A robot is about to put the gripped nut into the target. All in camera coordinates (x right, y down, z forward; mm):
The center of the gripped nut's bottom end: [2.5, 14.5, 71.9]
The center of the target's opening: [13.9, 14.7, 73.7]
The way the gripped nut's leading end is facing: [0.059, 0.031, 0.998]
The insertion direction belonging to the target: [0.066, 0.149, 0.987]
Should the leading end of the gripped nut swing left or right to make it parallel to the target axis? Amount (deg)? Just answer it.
0 deg

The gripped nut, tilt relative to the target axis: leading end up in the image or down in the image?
up

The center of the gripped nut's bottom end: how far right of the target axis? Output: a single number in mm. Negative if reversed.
-11.3
